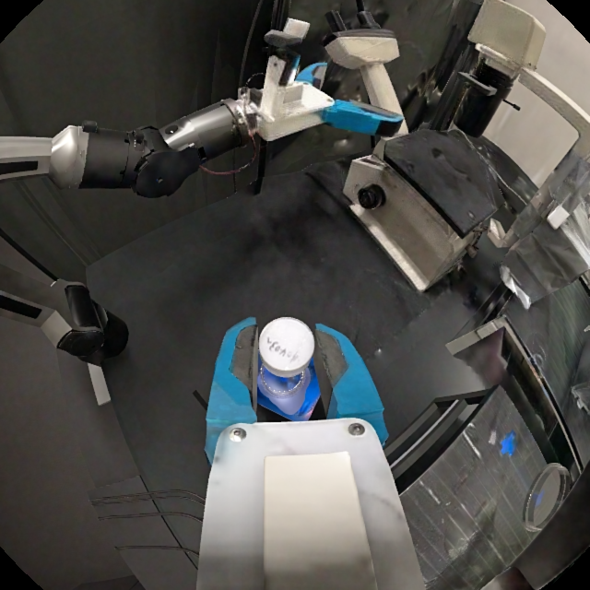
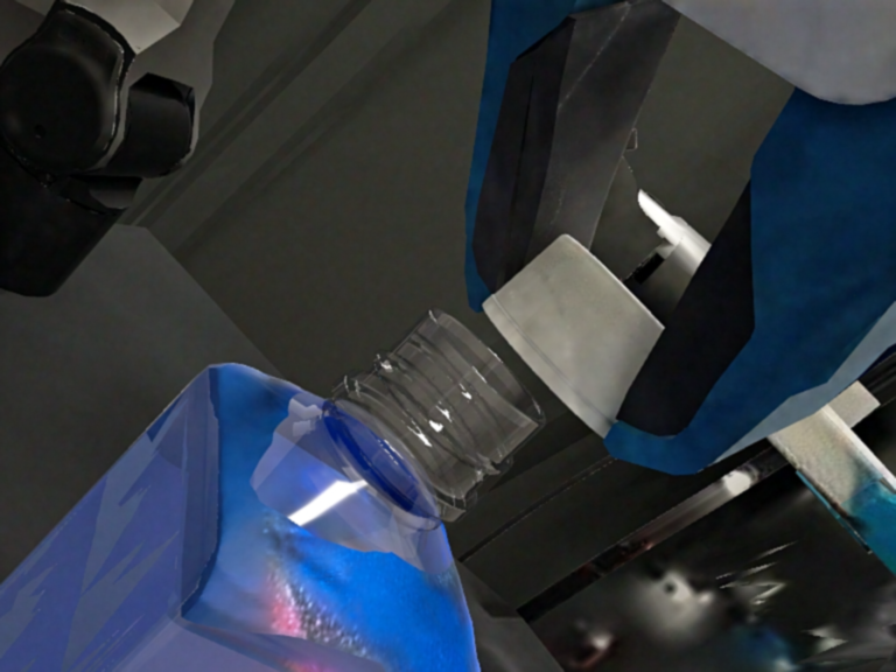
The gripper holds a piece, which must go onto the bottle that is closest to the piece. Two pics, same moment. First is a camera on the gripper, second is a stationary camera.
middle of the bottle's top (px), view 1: [282, 371]
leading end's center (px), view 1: [286, 351]
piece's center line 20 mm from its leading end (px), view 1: [286, 344]
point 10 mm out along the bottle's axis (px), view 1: [282, 370]
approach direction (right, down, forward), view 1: [-0.04, 0.40, 0.91]
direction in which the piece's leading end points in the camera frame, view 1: [-0.04, 0.42, 0.90]
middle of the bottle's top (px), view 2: [489, 362]
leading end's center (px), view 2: [546, 371]
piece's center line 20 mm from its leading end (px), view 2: [615, 308]
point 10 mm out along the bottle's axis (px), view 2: [524, 328]
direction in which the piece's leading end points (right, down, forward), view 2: [-0.71, 0.69, 0.15]
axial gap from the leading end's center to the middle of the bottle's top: 5.8 mm
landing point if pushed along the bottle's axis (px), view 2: [527, 389]
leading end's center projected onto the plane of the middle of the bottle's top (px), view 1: [286, 352]

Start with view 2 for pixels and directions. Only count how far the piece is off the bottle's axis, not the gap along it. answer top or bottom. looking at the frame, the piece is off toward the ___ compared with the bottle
bottom

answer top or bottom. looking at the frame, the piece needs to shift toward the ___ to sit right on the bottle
top

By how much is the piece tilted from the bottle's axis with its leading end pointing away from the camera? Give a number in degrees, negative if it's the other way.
-1

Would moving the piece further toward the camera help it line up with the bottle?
Yes

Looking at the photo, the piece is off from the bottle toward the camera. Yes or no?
No

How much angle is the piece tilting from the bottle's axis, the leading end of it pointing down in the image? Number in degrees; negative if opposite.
0

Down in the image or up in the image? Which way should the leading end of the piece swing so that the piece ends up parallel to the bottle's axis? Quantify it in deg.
0°

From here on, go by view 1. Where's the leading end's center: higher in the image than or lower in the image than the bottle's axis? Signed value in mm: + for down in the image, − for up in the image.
-15.3

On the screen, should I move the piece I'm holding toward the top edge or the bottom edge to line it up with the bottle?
bottom
